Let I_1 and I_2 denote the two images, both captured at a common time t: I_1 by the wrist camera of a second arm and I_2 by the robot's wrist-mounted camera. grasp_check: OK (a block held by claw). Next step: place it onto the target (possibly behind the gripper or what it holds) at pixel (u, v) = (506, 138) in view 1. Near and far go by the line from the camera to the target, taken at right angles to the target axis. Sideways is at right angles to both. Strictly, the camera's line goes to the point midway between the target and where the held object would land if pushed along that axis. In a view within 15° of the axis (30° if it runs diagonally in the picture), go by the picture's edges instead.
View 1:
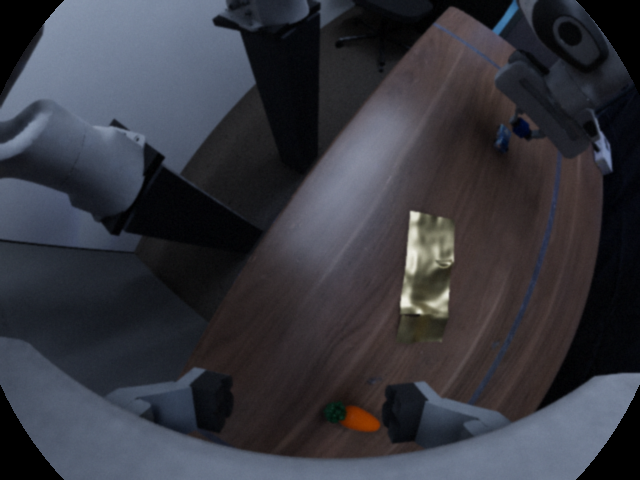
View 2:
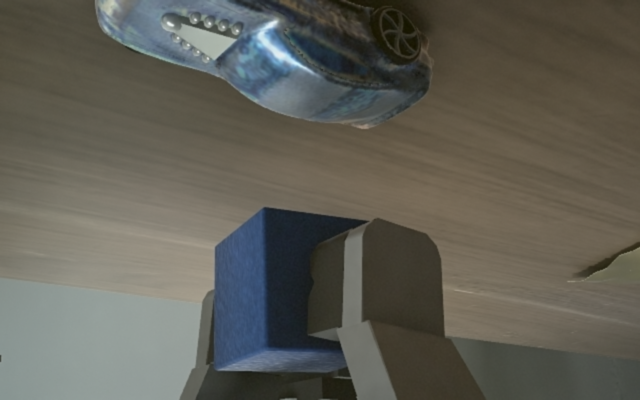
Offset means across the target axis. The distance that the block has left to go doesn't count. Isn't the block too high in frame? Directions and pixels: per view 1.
Yes
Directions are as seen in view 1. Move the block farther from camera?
No
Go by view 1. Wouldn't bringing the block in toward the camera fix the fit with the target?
Yes
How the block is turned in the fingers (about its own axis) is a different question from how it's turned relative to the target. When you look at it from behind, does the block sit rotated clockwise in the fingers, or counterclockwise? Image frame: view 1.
counterclockwise
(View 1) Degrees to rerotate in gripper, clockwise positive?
+10°
